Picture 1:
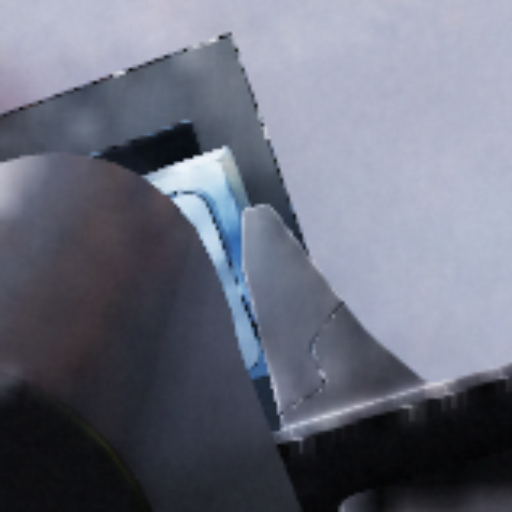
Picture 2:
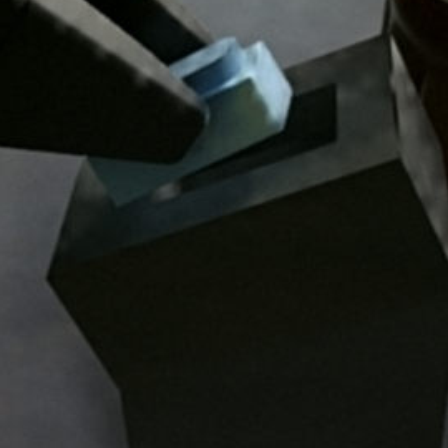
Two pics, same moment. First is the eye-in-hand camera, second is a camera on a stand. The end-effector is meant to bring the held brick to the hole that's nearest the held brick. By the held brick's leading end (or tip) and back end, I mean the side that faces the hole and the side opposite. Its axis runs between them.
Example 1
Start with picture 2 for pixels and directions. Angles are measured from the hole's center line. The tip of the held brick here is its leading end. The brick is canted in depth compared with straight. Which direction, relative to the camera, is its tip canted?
Toward the camera
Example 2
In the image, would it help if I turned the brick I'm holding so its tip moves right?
No
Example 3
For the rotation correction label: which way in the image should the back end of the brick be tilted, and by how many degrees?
Right, 3°
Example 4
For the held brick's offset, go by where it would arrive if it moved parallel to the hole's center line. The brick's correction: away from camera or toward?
Away from the camera.
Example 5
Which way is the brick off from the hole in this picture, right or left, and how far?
Left, 6 mm
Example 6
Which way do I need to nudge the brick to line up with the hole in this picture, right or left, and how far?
Right, 6 mm
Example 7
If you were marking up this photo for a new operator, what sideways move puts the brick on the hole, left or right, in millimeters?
Right, 6 mm
